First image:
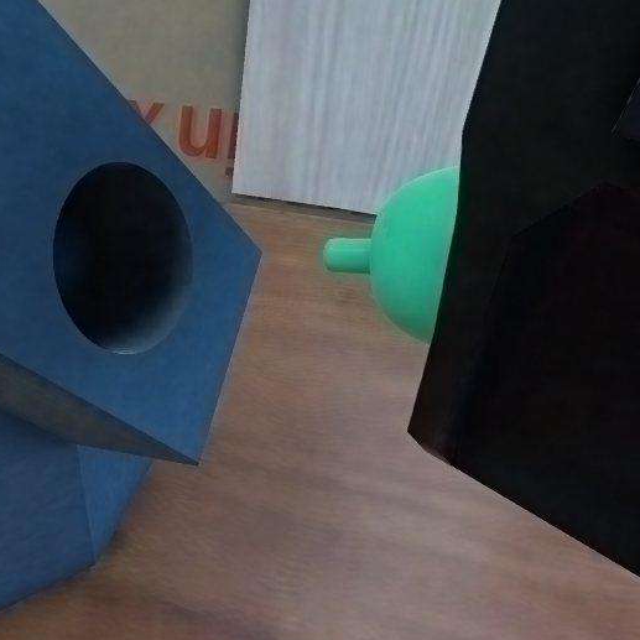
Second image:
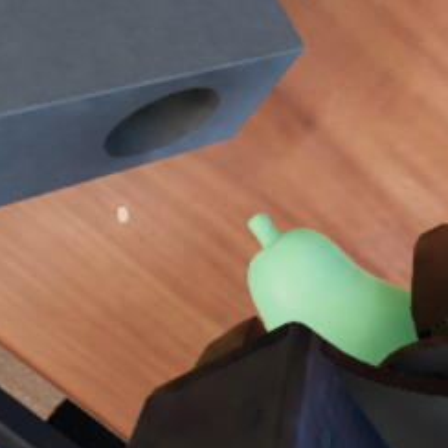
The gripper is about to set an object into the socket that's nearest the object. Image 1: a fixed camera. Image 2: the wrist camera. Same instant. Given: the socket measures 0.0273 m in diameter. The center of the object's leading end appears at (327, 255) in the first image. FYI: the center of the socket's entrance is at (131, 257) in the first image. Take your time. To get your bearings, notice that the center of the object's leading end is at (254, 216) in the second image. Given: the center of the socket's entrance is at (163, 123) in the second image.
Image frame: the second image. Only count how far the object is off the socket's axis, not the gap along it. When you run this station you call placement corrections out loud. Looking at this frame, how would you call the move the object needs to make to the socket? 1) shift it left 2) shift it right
1
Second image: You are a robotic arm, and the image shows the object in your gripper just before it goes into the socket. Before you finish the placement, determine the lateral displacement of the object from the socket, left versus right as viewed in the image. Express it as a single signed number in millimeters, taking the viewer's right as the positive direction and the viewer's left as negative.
+7 mm
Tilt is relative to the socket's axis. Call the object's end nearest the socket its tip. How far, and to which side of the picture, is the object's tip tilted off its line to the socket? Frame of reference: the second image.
6° to the left
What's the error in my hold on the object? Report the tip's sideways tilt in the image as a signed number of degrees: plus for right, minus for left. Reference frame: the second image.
-6°
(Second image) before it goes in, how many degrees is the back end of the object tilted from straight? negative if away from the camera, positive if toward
-5°
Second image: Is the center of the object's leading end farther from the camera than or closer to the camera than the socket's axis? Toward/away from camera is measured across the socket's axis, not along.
Farther
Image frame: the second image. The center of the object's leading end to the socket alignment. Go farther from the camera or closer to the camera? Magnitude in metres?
0.001 m closer
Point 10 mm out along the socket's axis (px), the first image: (185, 253)
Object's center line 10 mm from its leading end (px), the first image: (406, 257)
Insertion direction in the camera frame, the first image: [-0.82, 0.06, 0.57]
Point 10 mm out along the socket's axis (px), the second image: (184, 162)
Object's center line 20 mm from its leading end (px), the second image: (308, 292)
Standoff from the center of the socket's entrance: 0.027 m
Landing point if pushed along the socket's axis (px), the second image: (195, 109)
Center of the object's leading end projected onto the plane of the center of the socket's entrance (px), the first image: (167, 265)
